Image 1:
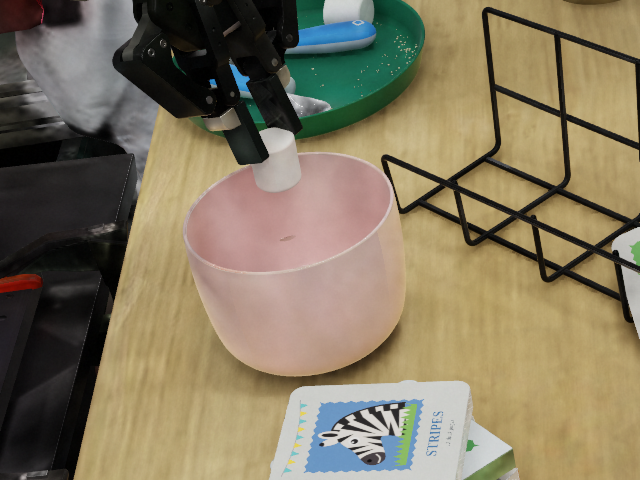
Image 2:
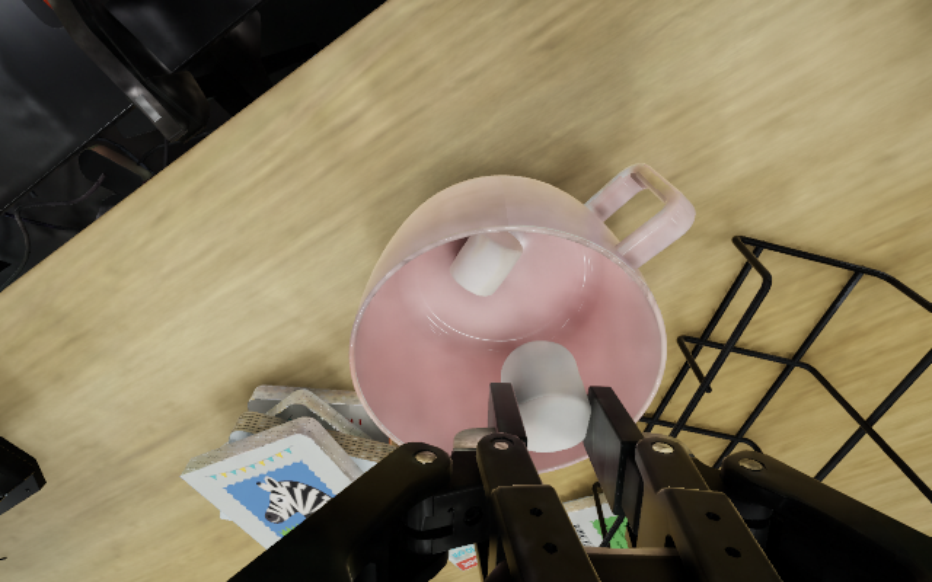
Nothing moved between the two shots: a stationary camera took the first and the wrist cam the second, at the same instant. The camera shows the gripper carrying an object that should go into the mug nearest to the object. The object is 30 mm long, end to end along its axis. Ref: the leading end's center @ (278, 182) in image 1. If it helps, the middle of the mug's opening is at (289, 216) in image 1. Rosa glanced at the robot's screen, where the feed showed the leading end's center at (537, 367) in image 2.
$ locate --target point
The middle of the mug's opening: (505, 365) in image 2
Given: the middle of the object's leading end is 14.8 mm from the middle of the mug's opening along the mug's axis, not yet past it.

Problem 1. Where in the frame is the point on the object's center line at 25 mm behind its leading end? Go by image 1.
(271, 145)
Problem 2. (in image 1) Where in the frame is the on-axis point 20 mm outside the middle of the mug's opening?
(282, 187)
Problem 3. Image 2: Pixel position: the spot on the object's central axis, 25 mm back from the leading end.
(547, 416)
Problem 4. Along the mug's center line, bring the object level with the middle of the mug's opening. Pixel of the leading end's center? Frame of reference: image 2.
(533, 343)
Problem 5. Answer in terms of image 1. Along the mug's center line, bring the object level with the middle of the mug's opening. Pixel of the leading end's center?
(283, 203)
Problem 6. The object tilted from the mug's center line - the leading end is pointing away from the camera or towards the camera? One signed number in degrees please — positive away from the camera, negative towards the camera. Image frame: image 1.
-1
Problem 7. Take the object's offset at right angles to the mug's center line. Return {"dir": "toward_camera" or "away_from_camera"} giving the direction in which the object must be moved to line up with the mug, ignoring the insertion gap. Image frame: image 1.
{"dir": "toward_camera"}
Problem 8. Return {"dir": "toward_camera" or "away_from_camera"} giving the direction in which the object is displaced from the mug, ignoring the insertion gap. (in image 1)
{"dir": "away_from_camera"}
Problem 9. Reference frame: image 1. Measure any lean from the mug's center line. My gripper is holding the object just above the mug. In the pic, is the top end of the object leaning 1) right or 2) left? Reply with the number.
1
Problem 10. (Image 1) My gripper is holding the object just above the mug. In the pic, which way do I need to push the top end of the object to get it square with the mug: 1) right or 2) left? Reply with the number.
2
